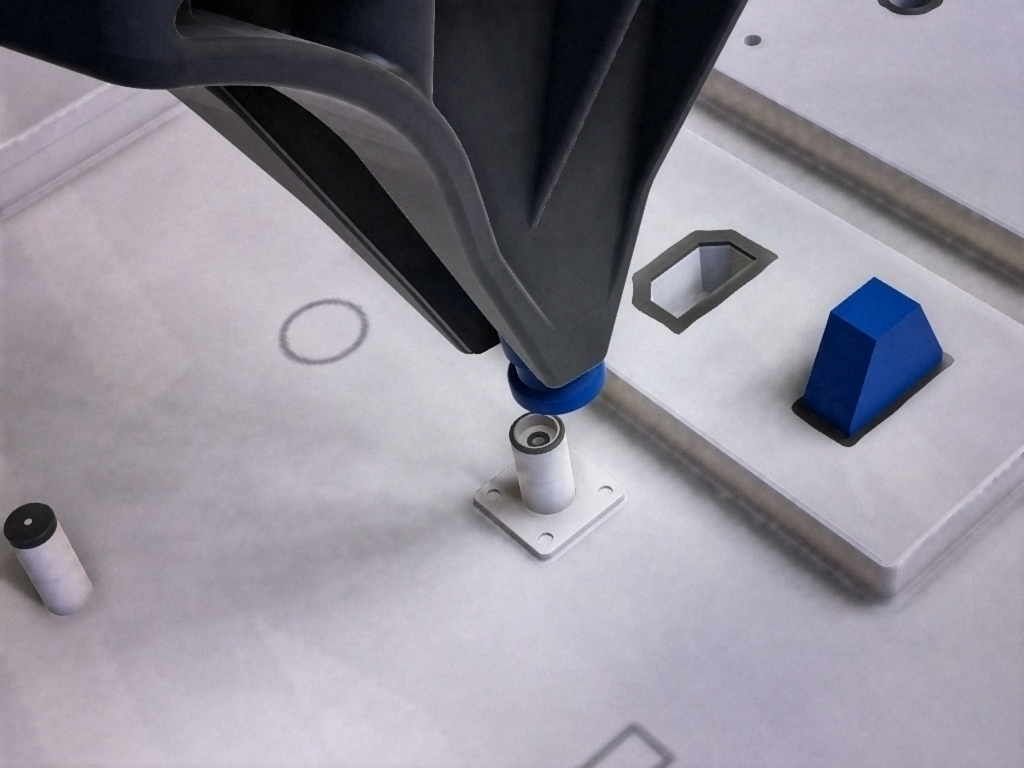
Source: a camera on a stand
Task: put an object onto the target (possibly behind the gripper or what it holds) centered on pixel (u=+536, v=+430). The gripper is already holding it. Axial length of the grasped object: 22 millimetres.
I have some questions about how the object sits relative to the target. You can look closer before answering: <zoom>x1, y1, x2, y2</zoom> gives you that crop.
<zoom>460, 310, 650, 500</zoom>
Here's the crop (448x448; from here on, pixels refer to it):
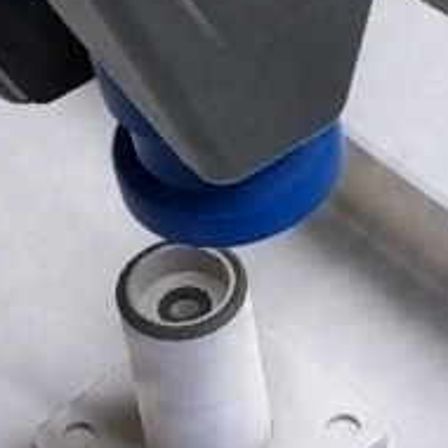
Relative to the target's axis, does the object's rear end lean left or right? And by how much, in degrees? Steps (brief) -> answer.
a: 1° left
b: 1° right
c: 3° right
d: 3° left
Leading end at [232, 167]
10 mm back along its center line: [202, 52]
If it were straight, that would be at [213, 53]
The difference has a component of 10.3 px left
At about 17.01 px/mm, that's 10.3 / 17.01 = 0.6 mm
Its rear end leans asin(0.6 / 10) = 3° that way, so its leading end points right
Final answer: d
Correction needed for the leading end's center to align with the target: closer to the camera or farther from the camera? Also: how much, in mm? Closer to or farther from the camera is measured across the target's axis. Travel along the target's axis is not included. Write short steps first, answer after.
Leading end at [232, 167], target at [180, 283]
Gap along the axis ≈ 11.8 mm
Pushed straight on, it lands at [253, 292]
Its miss has a component of 21.8 px closer to the camera
Scale that way ≈ 12.0 px/mm
Offset = 21.8 / 12.0 = 1.8 mm
Final answer: Farther, 1.8 mm
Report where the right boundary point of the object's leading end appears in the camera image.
[345, 142]
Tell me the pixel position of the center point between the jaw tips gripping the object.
[175, 115]
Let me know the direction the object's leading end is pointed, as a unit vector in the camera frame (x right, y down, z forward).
[0.19, 0.67, 0.72]
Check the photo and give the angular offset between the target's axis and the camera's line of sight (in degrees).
41°
